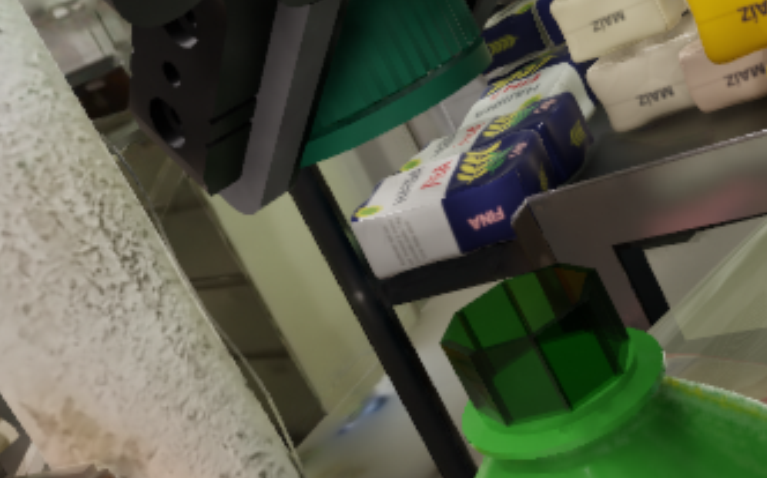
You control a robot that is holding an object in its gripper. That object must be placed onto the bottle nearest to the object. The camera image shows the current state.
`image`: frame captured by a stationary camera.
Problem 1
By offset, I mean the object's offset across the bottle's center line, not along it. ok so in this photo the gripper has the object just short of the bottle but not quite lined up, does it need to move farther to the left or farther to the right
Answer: farther to the right
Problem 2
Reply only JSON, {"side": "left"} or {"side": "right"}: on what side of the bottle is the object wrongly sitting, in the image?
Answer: {"side": "left"}
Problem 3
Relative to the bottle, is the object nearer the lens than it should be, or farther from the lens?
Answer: Nearer
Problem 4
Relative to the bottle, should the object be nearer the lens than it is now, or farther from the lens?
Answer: Farther
